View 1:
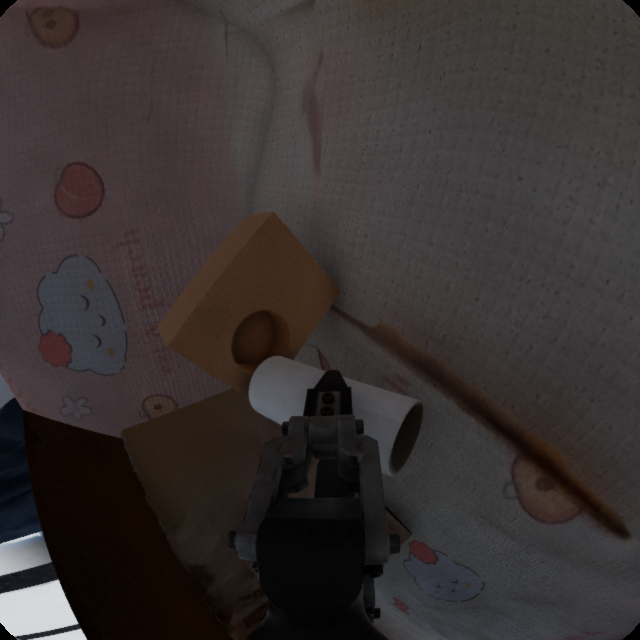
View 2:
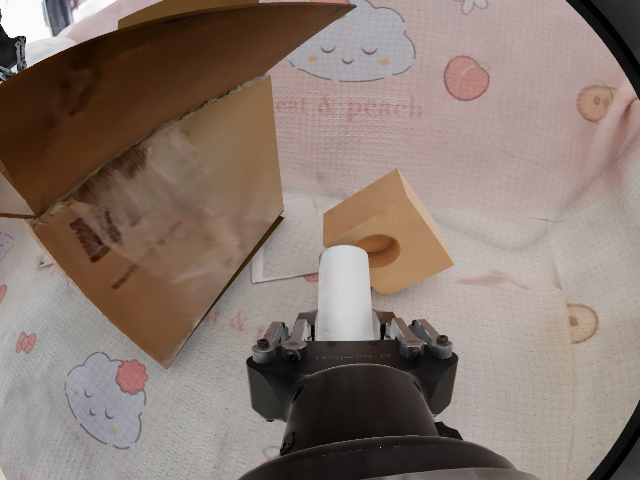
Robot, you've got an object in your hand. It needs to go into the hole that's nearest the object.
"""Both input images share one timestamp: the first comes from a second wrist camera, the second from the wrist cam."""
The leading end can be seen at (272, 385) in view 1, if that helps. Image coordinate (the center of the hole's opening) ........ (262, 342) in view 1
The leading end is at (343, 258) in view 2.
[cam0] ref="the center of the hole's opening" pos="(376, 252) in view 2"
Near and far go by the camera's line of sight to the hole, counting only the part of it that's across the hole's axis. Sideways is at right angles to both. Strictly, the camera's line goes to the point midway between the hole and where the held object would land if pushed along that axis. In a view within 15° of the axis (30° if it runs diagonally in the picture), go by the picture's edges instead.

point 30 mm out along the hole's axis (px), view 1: (287, 357)
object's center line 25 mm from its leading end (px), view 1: (299, 397)
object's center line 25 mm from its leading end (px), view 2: (344, 284)
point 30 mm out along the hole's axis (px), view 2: (379, 279)
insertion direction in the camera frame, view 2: [0.02, -0.71, 0.70]
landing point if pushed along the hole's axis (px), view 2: (343, 251)
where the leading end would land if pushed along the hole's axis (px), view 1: (266, 381)
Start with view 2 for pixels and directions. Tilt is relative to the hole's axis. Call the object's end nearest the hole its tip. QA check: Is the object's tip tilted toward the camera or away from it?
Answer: The tip is tilted 11.8° toward the camera.
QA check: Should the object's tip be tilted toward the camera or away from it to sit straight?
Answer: The tip should be tilted 11.8° away from the camera.
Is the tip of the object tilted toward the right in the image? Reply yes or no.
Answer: yes
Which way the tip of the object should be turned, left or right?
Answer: It should be turned to the left.
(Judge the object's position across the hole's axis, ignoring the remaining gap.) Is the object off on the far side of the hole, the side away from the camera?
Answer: No
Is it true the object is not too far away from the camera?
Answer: Yes
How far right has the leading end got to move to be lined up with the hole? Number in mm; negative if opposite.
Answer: 28.6
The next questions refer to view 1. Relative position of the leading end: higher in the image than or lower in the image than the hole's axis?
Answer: lower
